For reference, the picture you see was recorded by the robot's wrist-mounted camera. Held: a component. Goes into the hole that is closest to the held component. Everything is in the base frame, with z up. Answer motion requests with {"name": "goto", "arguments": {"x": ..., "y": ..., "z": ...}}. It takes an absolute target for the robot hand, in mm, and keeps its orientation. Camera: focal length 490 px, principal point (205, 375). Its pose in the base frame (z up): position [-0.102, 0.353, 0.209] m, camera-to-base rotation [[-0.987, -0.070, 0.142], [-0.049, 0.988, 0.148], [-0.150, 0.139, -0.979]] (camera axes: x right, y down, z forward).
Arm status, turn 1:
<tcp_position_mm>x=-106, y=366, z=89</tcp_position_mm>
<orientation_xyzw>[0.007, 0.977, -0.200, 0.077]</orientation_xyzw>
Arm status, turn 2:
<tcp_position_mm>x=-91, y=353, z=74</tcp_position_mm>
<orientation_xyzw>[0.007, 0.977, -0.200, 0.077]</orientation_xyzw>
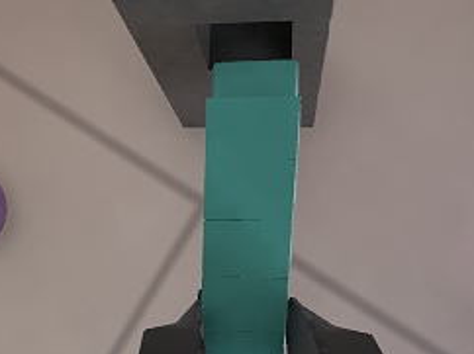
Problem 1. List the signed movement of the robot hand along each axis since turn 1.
x=15, y=-13, z=-15
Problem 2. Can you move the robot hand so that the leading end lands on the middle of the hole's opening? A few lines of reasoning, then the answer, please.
Now at x=-91, y=353, z=74
Move by x=4, y=-10, z=-9
x: -91 + 4 = -87
y: 353 - 10 = 343
z: 74 - 9 = 65
=> {"name": "goto", "arguments": {"x": -87, "y": 343, "z": 65}}
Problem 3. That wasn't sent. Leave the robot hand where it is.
{"name": "goto", "arguments": {"x": -91, "y": 353, "z": 74}}
